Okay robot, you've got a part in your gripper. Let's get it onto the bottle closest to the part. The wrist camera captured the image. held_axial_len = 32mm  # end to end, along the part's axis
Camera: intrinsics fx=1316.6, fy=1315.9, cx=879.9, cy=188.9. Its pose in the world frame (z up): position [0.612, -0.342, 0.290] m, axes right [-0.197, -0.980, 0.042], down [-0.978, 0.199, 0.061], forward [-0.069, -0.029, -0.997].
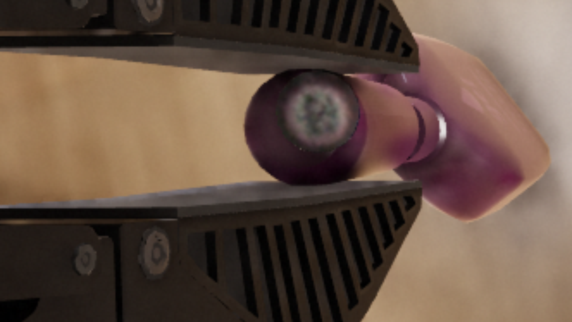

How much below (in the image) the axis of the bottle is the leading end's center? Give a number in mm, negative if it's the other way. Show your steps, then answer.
Leading end at x=373, y=128, bottle at x=391, y=130
Gap along the axis ≈ 2.9 mm
Pushed straight on, it lands at x=379, y=128
Its miss has a component of 2.8 px toward the top of the picture
Scale that way ≈ 5.91 px/mm
Offset = 2.8 / 5.91 = 0.5 mm
Answer: -0.5
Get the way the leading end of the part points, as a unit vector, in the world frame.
[-0.02, 0.01, -1.00]
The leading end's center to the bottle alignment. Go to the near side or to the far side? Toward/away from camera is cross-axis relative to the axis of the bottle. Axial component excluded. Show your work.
Leading end at x=373, y=128, bottle at x=391, y=130
Gap along the axis ≈ 2.9 mm
Pushed straight on, it lands at x=379, y=128
Its miss has a component of 11.1 px to the far side
Scale that way ≈ 5.98 px/mm
Offset = 11.1 / 5.98 = 1.9 mm
Answer: Near side
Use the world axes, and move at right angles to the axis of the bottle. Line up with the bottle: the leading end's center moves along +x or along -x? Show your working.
Move toward the bottom of the picture ≈ 0.5 mm, along [-0.99, 0.15, 0.00]
Move to the far side ≈ -1.9 mm, along [0.15, 0.99, 0.00]
x: 0.5 × -0.99 + -1.9 × 0.15 = -0.8 mm
Answer: -x
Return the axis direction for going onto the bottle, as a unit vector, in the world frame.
[0.00, 0.00, -1.00]
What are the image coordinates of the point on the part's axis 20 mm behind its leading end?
x=330, y=127
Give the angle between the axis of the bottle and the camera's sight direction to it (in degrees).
18
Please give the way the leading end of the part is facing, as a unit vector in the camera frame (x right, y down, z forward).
[-0.05, -0.04, 1.00]
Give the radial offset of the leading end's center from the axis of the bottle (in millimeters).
1.9
